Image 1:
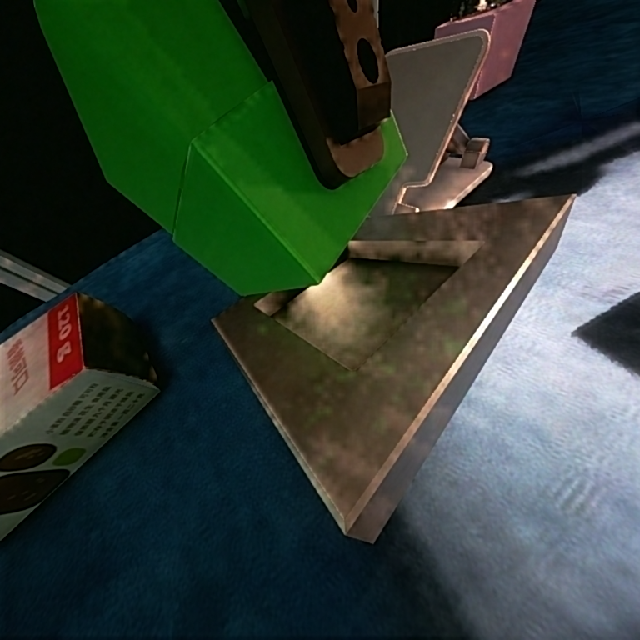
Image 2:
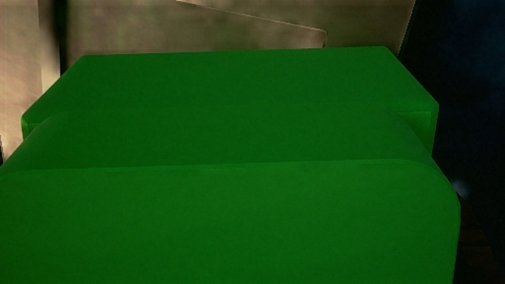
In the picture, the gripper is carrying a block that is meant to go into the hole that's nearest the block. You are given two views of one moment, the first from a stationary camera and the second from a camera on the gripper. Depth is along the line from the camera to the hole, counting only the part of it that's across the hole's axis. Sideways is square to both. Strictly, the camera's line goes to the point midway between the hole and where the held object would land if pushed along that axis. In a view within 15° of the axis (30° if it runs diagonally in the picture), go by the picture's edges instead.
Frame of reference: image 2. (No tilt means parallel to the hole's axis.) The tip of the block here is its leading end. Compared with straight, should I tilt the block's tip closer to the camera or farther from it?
Closer to the camera.
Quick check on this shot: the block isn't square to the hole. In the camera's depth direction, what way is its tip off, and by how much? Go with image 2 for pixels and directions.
Away from the camera, 16°
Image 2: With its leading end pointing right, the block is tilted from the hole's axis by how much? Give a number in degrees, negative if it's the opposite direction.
-5
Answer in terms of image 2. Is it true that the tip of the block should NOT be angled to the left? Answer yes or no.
yes
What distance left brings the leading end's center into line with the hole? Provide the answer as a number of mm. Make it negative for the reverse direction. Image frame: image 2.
20
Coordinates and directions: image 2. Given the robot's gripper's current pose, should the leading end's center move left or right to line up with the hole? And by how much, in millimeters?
20 mm left
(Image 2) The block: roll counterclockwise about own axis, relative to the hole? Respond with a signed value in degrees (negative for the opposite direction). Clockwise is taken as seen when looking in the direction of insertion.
10
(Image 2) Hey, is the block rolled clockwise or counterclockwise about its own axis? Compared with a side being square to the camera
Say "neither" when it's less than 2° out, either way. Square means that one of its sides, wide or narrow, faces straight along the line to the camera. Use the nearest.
counterclockwise
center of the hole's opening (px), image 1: (347, 278)
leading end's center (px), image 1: (310, 239)
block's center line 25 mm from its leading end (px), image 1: (267, 185)
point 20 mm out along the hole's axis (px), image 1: (332, 229)
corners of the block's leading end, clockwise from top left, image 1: (303, 220), (408, 156), (326, 286), (241, 296)
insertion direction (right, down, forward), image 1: [0.36, 0.73, 0.59]
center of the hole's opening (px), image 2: (167, 117)
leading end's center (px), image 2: (232, 181)
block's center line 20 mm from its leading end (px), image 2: (230, 227)
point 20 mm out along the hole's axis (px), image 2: (141, 166)
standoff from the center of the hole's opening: 15 mm
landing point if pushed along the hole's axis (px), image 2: (244, 143)
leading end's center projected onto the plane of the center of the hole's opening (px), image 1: (322, 269)
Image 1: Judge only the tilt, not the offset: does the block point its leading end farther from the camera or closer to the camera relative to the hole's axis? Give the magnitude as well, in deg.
1° farther
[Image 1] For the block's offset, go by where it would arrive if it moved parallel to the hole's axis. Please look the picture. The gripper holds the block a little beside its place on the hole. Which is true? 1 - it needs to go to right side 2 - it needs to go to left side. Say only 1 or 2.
1
